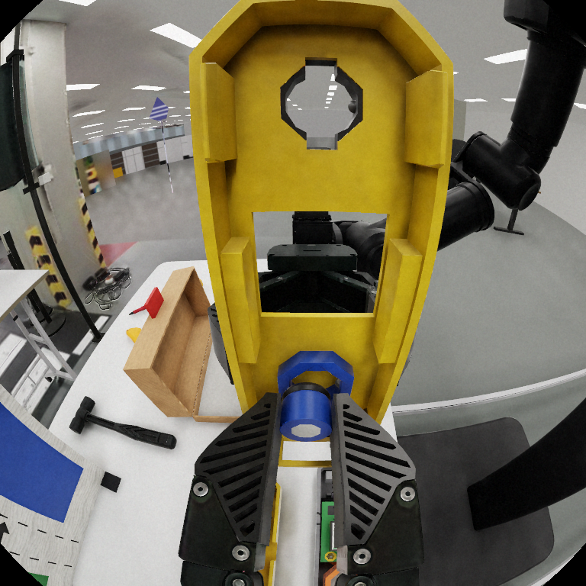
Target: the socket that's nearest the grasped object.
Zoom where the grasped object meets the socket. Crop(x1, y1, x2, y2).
crop(200, 300, 340, 440)
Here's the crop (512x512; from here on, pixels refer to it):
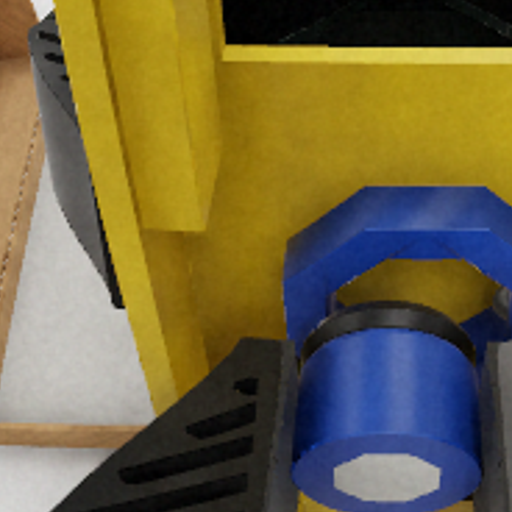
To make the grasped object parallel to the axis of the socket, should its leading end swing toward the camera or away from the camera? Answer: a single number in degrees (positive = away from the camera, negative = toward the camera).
2
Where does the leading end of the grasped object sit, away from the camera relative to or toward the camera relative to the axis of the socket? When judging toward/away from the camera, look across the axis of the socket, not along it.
toward
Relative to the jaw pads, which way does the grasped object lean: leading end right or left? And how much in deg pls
0 degrees
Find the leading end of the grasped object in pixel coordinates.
(388, 344)
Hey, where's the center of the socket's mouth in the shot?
(420, 322)
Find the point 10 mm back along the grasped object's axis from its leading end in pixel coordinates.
(387, 410)
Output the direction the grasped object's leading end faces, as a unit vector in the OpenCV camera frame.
[0.04, -0.54, 0.84]
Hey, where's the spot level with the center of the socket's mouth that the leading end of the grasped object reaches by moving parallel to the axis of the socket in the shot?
(388, 312)
